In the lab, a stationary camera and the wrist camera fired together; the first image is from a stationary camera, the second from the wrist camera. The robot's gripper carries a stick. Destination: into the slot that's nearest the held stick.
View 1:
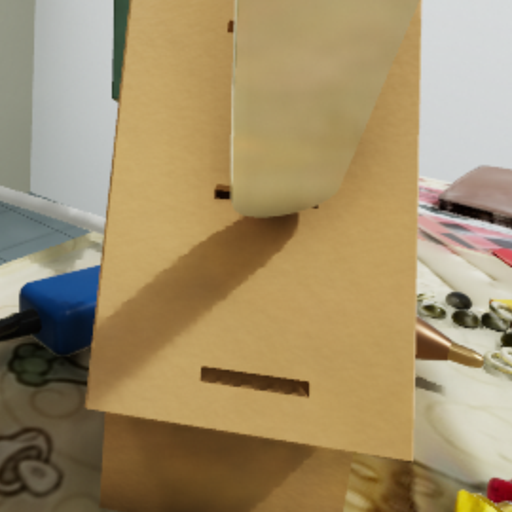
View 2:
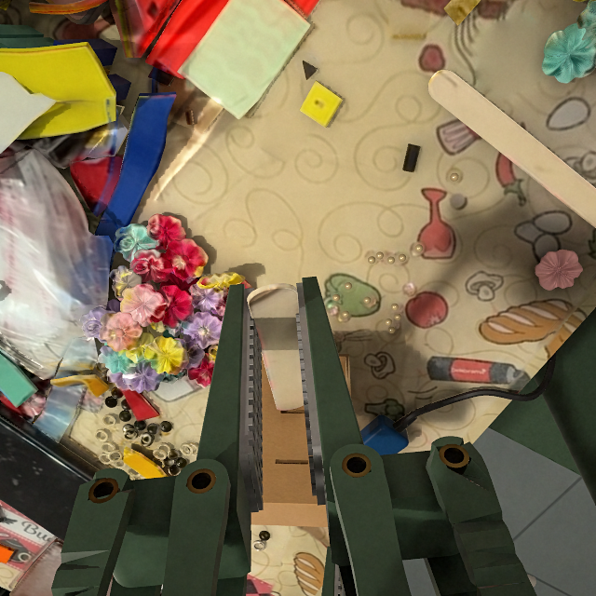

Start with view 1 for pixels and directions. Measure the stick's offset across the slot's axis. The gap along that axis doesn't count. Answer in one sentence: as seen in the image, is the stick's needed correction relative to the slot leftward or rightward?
Its needed correction is leftward.

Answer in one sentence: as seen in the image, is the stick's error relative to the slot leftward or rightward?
Its error is rightward.

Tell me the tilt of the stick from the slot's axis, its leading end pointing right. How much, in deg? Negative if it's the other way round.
+2.9

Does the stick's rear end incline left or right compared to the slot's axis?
Left

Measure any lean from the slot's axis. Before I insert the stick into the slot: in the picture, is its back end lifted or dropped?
Lifted

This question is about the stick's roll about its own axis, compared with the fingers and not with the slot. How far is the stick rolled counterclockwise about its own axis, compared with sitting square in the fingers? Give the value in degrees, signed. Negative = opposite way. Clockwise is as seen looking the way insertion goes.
+7.1

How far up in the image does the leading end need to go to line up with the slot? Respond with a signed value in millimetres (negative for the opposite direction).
+2.2

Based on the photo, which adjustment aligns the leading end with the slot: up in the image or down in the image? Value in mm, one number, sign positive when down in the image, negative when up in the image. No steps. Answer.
-2.2

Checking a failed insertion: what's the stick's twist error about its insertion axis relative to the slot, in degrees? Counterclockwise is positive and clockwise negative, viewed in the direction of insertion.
14.9°

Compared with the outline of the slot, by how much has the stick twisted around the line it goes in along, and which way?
Anticlockwise, 14.9°.
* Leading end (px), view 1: (279, 210)
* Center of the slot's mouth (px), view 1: (266, 196)
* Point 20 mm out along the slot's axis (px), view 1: (288, 184)
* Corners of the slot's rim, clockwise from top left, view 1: (215, 184), (318, 194), (318, 208), (214, 198)
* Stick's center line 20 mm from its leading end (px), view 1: (293, 149)
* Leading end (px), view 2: (291, 407)
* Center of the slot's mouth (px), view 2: (295, 411)
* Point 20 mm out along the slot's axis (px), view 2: (291, 388)
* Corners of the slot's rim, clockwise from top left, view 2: (280, 409), (311, 409), (311, 413), (280, 413)
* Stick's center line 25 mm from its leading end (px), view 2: (289, 394)
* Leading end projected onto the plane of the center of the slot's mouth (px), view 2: (292, 408)
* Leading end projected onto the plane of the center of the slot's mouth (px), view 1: (279, 210)
